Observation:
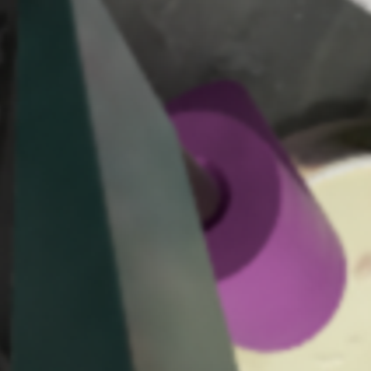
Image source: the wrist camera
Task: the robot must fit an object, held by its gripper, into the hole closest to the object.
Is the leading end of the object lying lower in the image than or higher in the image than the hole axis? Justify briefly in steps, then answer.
Leading end at (199, 201), hole at (192, 196)
Gap along the axis ≈ 1.5 mm
Pushed straight in, it lands at (202, 205)
Its miss has a component of 10.5 px down in the image
Scale that way ≈ 7.72 px/mm
Offset = 10.5 / 7.72 = 1.4 mm
Answer: lower
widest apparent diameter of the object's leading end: 49 px
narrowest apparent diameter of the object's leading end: 46 px
